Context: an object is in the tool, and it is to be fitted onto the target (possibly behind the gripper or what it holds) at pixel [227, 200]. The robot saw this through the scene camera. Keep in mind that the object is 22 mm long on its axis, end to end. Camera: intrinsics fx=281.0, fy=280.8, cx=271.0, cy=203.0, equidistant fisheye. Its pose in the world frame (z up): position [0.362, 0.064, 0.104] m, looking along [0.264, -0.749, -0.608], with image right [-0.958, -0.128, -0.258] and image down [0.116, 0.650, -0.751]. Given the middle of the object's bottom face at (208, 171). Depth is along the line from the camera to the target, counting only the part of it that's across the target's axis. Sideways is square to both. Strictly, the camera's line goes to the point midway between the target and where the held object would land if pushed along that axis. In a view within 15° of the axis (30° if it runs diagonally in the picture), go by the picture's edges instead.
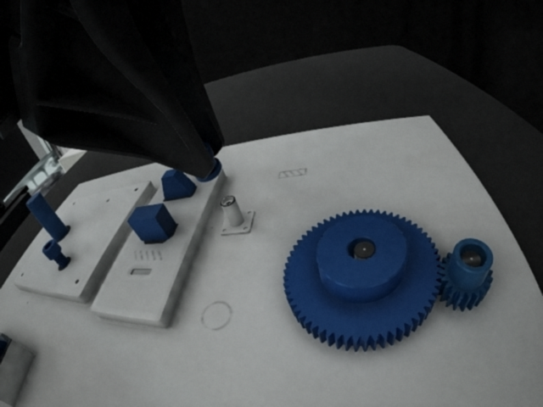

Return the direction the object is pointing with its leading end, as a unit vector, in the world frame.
[0.01, -0.22, -0.98]
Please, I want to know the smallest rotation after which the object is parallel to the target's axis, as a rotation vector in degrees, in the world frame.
[13, 1, 0]
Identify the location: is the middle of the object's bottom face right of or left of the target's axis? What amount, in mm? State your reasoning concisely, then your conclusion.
Leading end at (208, 171), target at (227, 200)
Gap along the axis ≈ 19.0 mm
Pushed straight on, it lands at (222, 201)
Its miss has a component of 4.6 px left
Scale that way ≈ 1.91 px/mm
Offset = 4.6 / 1.91 = 2.4 mm
So: Left, 2.4 mm
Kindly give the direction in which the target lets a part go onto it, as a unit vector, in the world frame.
[0.00, 0.00, -1.00]
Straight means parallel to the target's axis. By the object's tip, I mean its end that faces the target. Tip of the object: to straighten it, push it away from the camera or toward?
Toward
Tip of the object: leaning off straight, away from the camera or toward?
Away
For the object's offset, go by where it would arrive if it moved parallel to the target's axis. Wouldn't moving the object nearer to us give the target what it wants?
Yes
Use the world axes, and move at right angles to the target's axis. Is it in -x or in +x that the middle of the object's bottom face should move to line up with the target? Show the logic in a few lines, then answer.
Move right ≈ 2.4 mm, along [-0.87, -0.50, 0.00]
Move away from the camera ≈ -1.5 mm, along [0.50, -0.87, 0.00]
x: 2.4 × -0.87 + -1.5 × 0.5 = -2.8 mm
So: -x
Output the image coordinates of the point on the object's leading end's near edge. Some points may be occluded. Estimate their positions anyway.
(213, 180)
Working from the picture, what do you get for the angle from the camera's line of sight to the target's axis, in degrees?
56°
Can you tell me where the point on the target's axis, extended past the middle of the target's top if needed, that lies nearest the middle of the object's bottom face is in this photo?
(214, 170)
